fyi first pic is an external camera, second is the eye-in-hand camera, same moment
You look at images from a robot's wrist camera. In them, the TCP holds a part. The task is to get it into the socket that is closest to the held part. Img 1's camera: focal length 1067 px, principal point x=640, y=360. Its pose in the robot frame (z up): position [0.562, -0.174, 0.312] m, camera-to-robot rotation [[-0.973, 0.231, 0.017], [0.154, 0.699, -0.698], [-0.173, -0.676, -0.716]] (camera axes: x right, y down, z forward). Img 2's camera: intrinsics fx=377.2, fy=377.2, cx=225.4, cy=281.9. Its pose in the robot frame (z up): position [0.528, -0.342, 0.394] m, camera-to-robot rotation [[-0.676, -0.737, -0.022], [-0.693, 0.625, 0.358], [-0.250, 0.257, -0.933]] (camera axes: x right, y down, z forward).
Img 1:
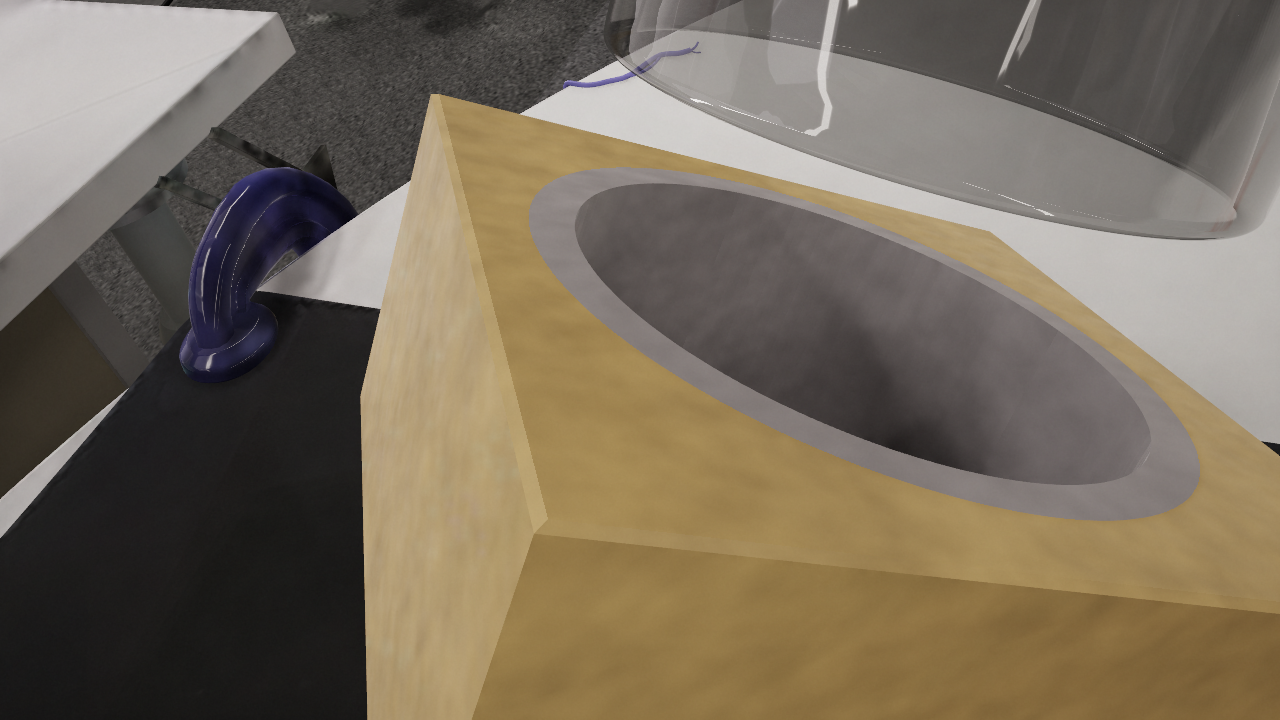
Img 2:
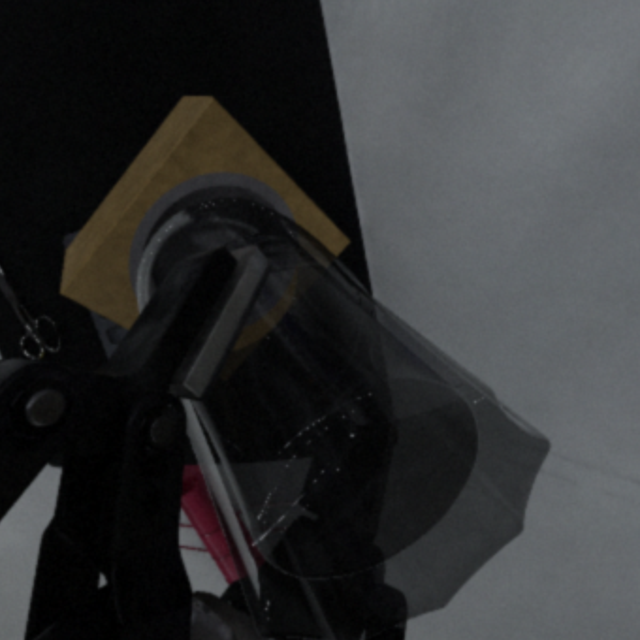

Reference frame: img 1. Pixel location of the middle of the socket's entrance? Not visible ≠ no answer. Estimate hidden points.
x=859, y=306

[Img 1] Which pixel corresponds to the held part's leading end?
x=917, y=116

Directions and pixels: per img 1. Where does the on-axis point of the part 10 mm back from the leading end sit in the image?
x=946, y=32

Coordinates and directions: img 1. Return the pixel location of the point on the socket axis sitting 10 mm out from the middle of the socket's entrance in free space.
x=889, y=239

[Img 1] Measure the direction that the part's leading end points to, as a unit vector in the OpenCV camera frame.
[-0.22, 0.88, 0.43]

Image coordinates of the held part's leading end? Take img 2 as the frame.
x=224, y=283

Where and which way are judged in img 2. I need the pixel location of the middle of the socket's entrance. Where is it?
x=219, y=262

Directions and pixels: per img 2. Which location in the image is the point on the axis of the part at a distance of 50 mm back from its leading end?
x=263, y=337

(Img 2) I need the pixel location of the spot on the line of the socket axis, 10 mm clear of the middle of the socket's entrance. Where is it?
x=225, y=270

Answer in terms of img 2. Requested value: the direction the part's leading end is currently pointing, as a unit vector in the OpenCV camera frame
[-0.27, -0.36, 0.89]

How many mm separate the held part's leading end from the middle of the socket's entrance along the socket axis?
26.5 mm

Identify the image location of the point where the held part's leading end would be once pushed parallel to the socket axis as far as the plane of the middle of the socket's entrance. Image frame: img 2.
x=208, y=261

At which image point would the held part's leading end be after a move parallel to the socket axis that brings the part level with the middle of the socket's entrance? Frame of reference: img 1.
x=833, y=309

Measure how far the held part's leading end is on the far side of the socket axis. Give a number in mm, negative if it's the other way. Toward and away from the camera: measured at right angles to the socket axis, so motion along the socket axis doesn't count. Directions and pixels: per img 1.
-5.4

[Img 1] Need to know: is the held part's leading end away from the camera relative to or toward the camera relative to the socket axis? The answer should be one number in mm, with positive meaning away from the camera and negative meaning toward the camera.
-5.4

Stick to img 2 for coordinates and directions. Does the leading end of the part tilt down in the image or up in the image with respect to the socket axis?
Down

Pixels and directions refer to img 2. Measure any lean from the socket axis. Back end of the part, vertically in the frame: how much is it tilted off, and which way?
4°, up
